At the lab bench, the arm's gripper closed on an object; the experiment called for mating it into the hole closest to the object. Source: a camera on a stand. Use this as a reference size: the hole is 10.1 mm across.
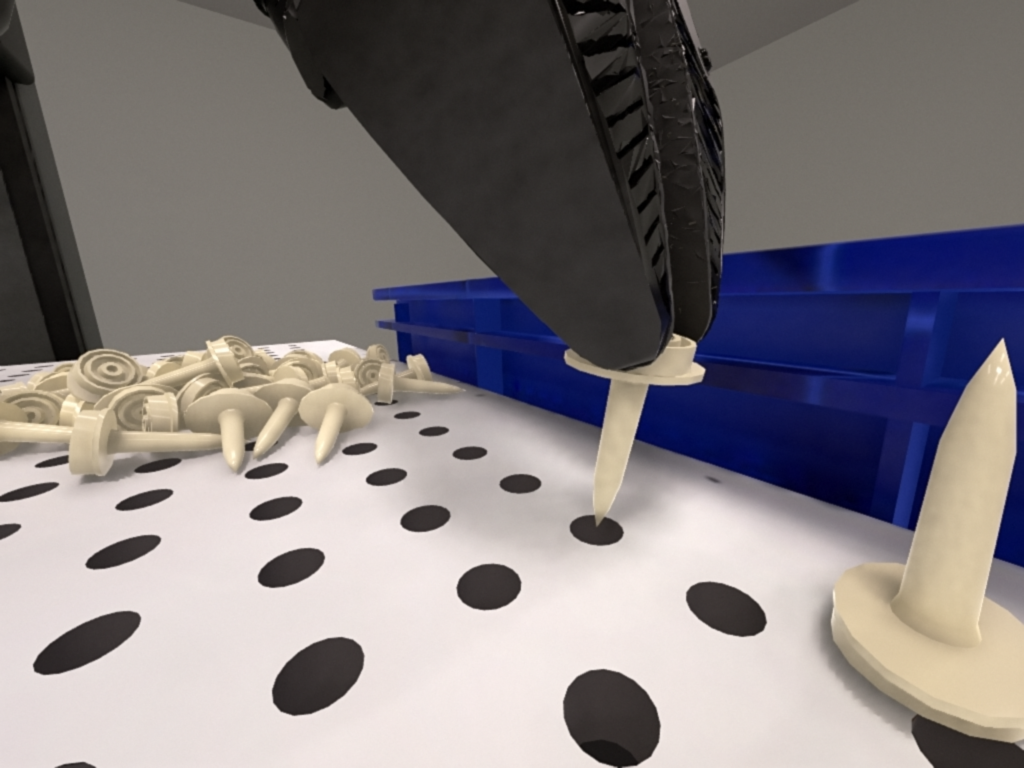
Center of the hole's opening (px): (596, 529)
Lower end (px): (596, 527)
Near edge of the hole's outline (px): (595, 545)
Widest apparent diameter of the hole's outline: 54 px
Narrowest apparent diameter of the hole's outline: 30 px
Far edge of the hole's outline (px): (596, 515)
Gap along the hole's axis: 0 mm
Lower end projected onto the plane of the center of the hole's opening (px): (596, 529)
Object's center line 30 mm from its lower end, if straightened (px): (600, 374)
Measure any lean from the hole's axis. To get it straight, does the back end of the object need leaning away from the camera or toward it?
Away from the camera
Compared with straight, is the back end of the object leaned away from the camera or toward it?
Toward the camera
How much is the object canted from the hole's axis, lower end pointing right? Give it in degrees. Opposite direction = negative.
-9
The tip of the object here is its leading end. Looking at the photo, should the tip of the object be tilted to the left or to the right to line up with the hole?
To the right.
